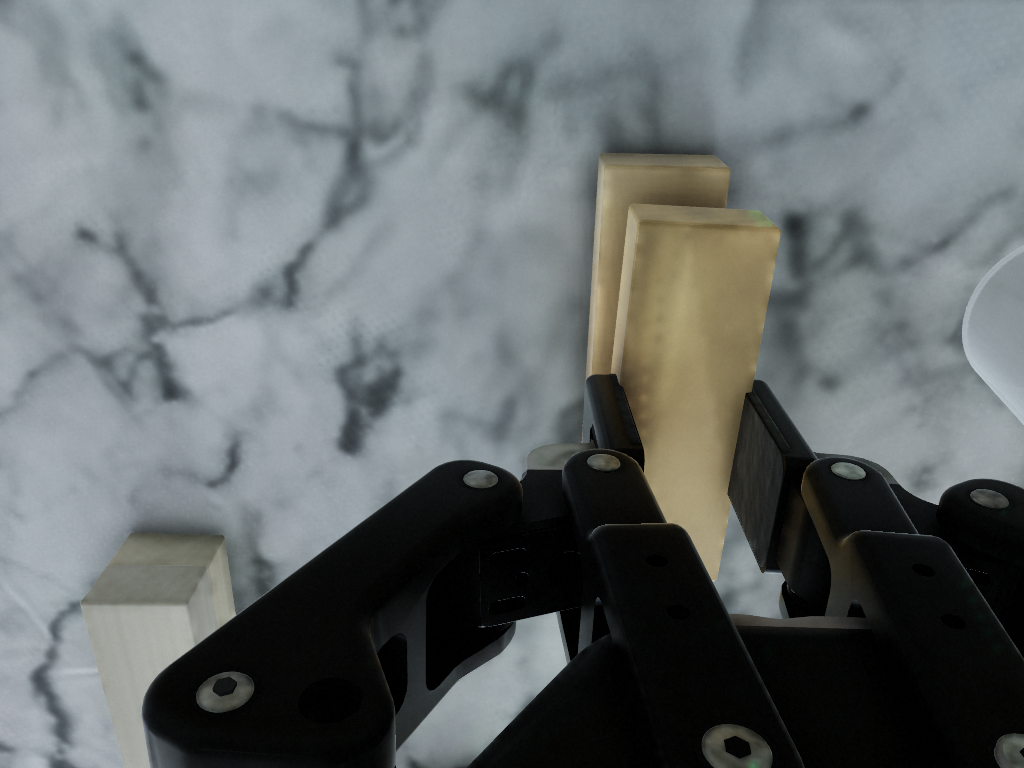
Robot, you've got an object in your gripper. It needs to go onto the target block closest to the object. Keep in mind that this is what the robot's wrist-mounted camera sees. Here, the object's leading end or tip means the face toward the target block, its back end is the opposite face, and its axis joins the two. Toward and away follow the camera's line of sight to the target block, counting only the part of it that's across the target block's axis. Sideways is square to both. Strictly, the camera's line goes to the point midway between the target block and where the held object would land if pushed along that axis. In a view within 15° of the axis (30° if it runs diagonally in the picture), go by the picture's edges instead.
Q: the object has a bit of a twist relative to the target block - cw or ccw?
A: cw
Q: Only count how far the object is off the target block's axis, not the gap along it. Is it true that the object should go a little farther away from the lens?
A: No
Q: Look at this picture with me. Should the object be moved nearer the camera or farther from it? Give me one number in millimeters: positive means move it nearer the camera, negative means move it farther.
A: +6 mm
